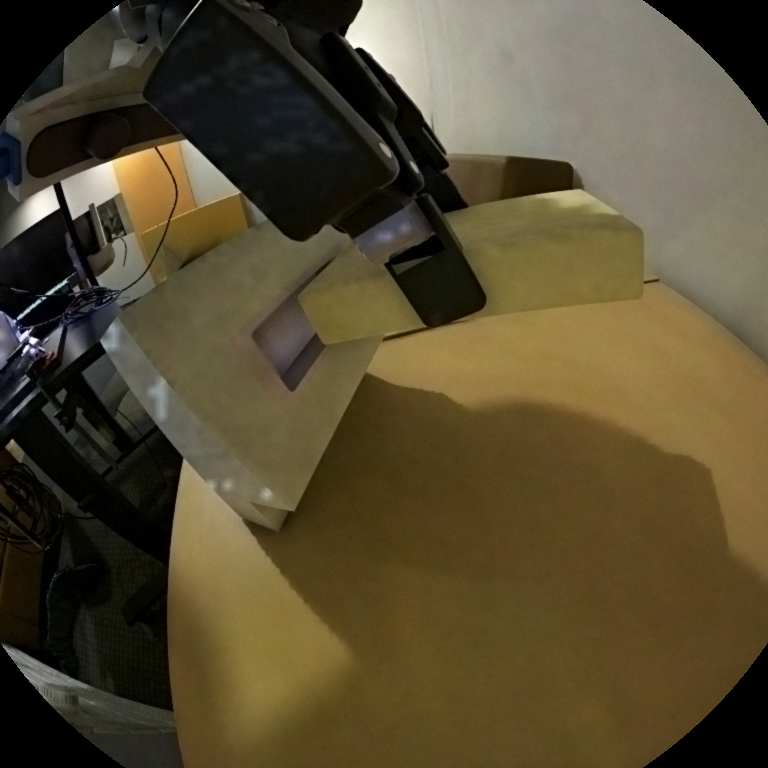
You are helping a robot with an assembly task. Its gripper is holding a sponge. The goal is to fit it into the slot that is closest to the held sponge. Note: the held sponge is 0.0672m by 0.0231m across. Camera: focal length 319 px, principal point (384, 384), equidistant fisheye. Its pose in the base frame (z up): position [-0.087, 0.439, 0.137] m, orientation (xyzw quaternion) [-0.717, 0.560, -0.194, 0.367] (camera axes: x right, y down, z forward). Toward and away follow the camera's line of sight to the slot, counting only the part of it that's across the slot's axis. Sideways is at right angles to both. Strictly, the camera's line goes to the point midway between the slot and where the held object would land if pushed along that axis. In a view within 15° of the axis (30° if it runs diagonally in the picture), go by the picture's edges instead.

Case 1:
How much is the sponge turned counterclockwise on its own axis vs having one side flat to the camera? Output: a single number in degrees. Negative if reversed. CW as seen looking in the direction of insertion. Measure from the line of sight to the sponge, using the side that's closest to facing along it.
18
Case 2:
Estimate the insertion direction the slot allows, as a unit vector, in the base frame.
[0.00, 0.96, -0.29]
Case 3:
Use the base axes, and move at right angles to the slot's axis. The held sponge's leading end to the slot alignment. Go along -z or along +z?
-z
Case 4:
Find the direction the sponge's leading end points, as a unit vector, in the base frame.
[-0.03, 0.97, -0.24]
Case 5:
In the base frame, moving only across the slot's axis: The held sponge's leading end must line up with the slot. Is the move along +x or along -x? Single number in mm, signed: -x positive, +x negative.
15.6
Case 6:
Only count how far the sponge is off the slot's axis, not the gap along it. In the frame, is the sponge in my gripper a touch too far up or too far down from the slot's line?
up
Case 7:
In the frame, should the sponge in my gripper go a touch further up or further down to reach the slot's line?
down
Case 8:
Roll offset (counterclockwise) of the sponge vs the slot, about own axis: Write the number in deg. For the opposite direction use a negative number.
1
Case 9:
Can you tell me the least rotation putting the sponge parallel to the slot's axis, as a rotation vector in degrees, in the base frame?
[-3, 0, -1]
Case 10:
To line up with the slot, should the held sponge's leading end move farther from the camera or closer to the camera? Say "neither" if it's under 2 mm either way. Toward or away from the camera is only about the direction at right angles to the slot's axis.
Closer
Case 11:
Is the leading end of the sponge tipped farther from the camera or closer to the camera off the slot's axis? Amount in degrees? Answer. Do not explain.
2° closer
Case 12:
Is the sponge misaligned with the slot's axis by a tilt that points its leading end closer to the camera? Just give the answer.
Yes
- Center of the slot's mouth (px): (315, 313)
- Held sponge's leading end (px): (341, 283)
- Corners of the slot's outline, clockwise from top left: (249, 334), (335, 255), (359, 301), (292, 394)
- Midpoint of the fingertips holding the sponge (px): (468, 283)
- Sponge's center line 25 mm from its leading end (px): (391, 269)
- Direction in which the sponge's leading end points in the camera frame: [-0.89, 0.09, 0.44]
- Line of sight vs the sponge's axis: 60°
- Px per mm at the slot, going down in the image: 2.3
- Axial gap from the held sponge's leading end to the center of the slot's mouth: 8.9 mm
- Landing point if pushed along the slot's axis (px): (326, 288)
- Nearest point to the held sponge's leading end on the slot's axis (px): (331, 308)
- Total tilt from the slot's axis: 4°
